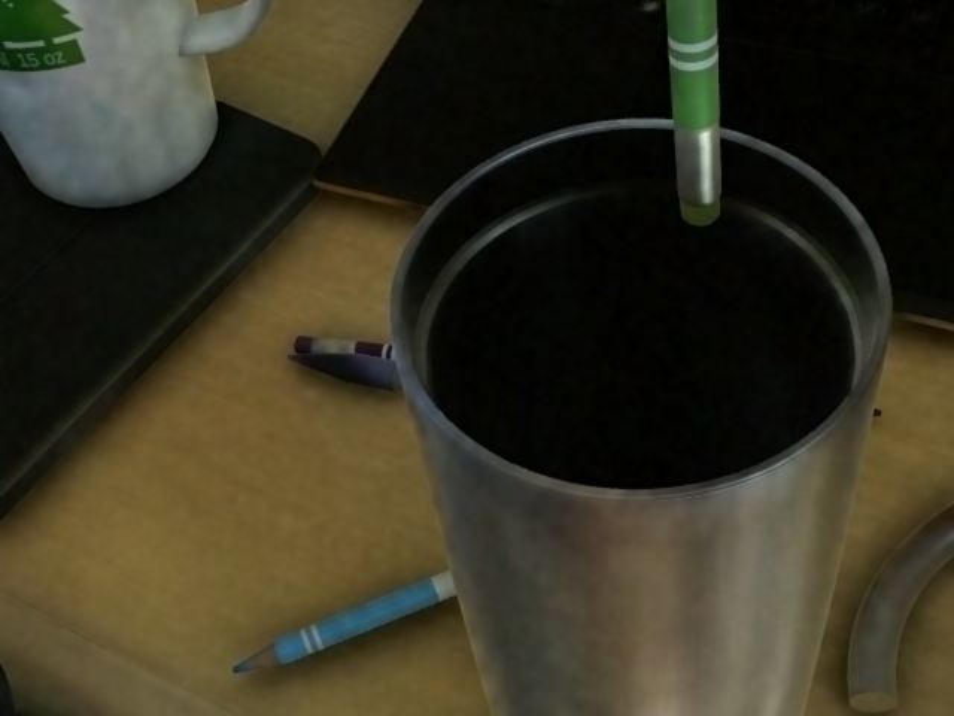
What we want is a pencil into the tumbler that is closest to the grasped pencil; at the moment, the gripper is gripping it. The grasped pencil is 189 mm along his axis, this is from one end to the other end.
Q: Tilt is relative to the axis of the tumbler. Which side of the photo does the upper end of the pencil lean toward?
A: The left.
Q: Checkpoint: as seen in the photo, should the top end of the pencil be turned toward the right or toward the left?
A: right
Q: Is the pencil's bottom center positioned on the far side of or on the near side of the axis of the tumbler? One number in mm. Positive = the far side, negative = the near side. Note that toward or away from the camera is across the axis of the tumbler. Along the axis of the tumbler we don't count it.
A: +9
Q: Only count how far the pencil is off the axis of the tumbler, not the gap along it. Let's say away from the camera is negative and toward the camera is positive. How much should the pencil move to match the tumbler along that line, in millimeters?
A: +9 mm
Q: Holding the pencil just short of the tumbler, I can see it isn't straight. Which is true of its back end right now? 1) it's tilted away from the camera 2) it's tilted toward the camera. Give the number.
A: 1
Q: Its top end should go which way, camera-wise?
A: Toward the camera.
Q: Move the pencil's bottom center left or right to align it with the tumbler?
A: left
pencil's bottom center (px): [700, 216]
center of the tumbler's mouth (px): [635, 287]
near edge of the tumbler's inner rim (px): [631, 489]
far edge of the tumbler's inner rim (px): [638, 123]
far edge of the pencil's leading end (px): [700, 204]
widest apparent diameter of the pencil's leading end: 39 px
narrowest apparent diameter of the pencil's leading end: 25 px
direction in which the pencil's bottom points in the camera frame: [0.14, 0.70, 0.70]
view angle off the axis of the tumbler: 41°
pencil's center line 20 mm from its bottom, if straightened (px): [703, 122]
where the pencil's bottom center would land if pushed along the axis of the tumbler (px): [699, 243]
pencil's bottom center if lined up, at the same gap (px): [634, 261]
